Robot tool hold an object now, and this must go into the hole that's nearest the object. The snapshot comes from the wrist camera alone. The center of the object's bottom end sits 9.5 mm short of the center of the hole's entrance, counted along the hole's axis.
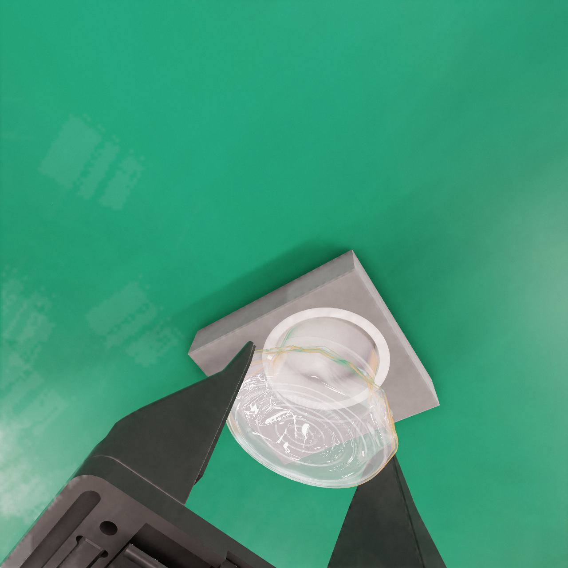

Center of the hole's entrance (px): (325, 362)
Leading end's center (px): (329, 356)
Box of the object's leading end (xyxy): [283, 317, 378, 390]
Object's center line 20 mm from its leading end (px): (316, 390)
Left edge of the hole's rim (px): (271, 361)
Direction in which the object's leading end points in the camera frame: [0.32, -0.56, 0.77]
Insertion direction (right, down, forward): [0.07, -0.47, 0.88]
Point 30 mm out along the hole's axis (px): (325, 408)
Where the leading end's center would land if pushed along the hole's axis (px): (328, 343)
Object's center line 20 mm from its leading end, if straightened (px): (329, 387)
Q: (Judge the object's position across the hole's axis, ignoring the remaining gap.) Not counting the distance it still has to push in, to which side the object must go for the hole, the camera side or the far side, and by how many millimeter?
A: To the far side, 10.5 mm.
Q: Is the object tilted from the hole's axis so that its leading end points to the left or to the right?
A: Right
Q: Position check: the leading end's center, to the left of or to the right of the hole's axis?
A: Right
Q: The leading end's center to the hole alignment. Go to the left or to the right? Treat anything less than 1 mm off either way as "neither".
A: Left
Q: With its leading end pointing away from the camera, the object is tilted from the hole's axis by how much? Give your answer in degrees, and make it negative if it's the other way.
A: -7
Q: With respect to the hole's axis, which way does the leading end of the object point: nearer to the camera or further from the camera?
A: Nearer
